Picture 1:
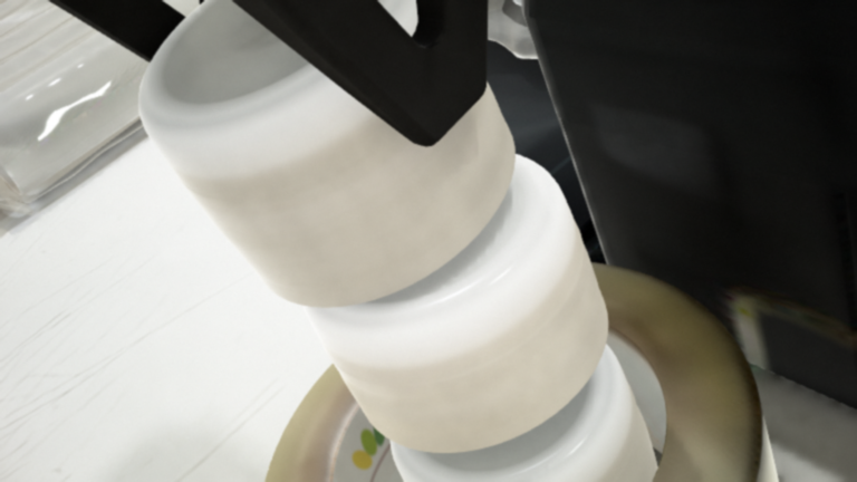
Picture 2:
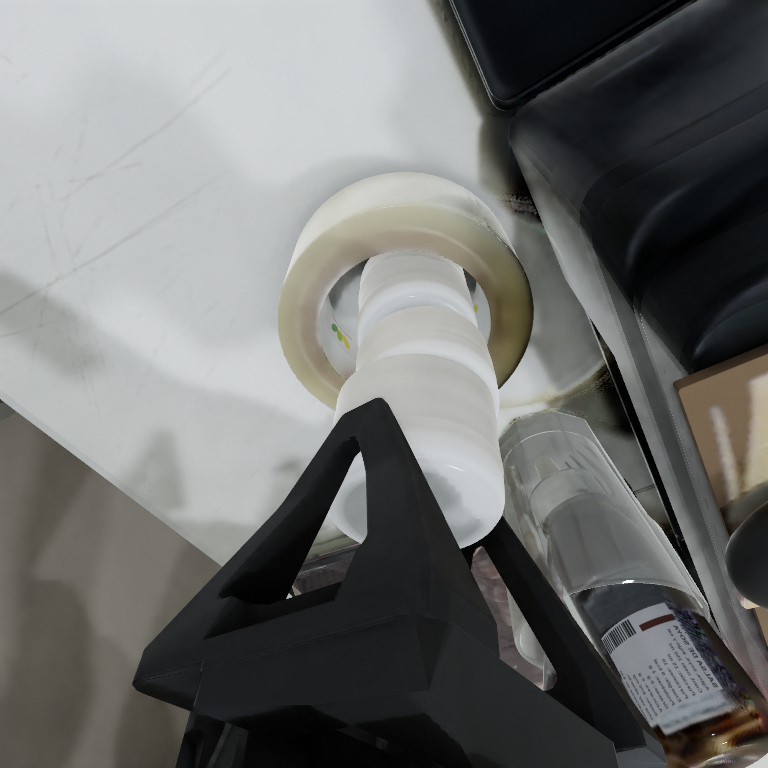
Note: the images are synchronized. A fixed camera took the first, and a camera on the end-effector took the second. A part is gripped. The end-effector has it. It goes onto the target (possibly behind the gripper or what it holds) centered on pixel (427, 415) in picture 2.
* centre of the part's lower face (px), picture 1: (378, 193)
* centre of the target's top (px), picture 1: (421, 226)
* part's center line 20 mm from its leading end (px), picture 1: (328, 112)
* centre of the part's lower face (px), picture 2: (415, 413)
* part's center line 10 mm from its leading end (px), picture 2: (414, 435)
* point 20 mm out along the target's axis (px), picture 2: (432, 455)
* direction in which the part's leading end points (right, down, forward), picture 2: [0.06, -0.69, 0.72]
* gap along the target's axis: 6.2 mm
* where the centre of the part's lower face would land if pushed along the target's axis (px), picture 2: (414, 401)
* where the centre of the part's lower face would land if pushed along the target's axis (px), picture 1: (391, 218)
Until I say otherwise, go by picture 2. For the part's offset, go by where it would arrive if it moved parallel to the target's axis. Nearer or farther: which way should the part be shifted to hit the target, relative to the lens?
Farther
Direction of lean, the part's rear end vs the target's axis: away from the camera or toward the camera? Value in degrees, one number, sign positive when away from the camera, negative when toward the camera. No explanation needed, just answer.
6
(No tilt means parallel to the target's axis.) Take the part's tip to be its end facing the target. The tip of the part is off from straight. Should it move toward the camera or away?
away
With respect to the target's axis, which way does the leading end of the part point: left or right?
right
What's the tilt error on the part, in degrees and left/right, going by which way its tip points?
4° right
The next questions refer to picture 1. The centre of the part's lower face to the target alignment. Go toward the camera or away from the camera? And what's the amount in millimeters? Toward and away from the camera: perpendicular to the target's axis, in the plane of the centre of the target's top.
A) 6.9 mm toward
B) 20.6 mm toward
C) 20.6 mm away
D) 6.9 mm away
A
